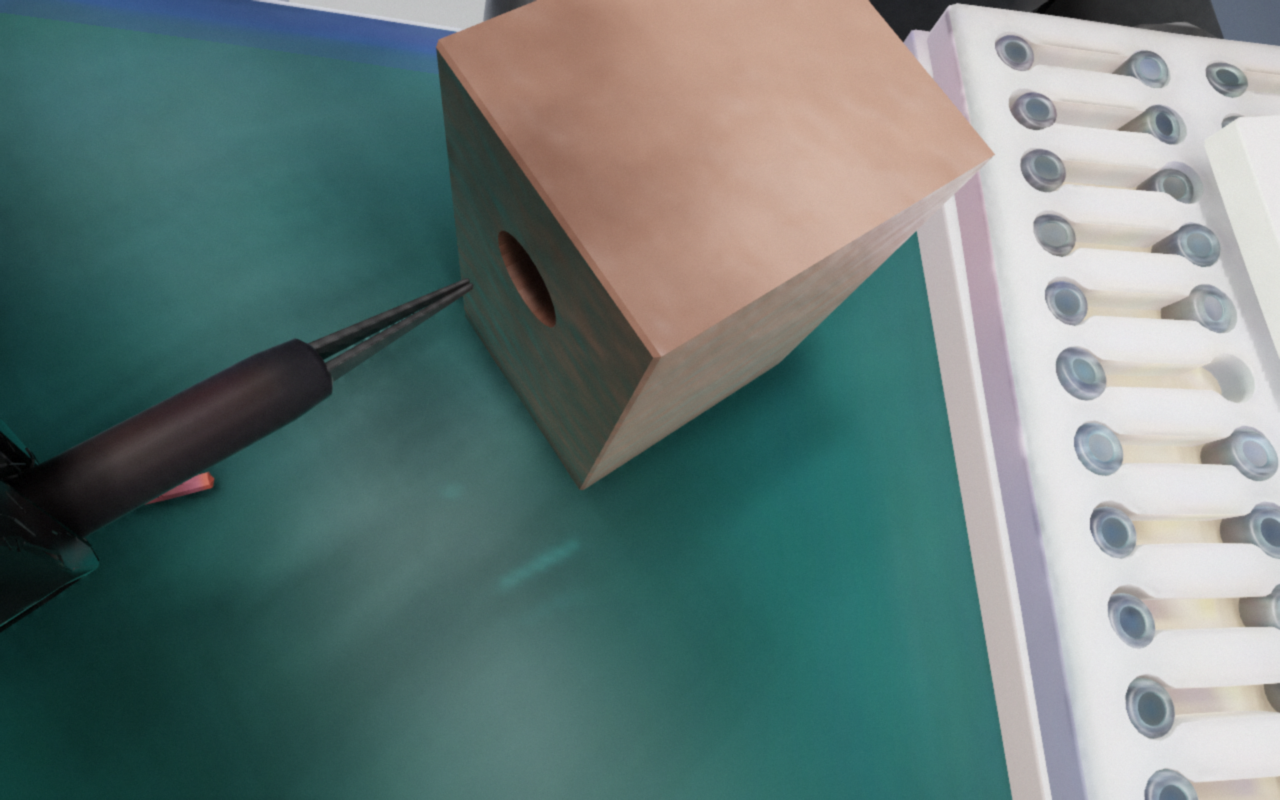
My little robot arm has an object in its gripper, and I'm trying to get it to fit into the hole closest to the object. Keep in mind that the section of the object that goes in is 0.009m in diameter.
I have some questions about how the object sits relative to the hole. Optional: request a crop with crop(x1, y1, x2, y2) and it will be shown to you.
crop(170, 150, 570, 550)
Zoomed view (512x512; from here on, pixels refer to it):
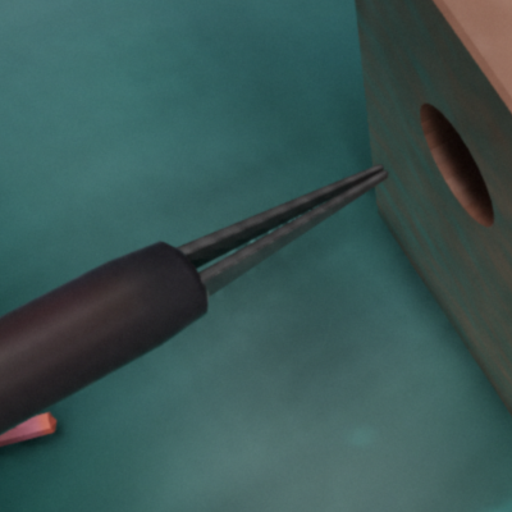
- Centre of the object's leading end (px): (385,170)
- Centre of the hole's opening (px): (456,166)
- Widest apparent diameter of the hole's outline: 140 px
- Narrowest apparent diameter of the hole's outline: 35 px
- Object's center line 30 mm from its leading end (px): (112,315)
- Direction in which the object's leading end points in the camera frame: [0.73, -0.51, 0.45]
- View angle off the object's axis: 69°
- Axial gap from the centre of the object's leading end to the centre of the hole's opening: 5.8 mm
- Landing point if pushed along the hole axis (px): (432,145)
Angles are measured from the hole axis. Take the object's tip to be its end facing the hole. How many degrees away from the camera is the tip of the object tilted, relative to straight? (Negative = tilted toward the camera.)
9°
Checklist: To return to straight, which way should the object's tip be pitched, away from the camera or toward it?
The tip should be pitched 9° toward the camera.
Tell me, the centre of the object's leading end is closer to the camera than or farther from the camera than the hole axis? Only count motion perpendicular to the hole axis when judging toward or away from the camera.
Farther
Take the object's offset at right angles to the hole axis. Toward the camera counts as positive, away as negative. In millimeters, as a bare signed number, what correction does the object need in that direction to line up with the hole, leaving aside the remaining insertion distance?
4.6
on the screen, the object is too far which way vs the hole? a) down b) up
b
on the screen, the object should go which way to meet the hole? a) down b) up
a
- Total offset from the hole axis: 5.5 mm
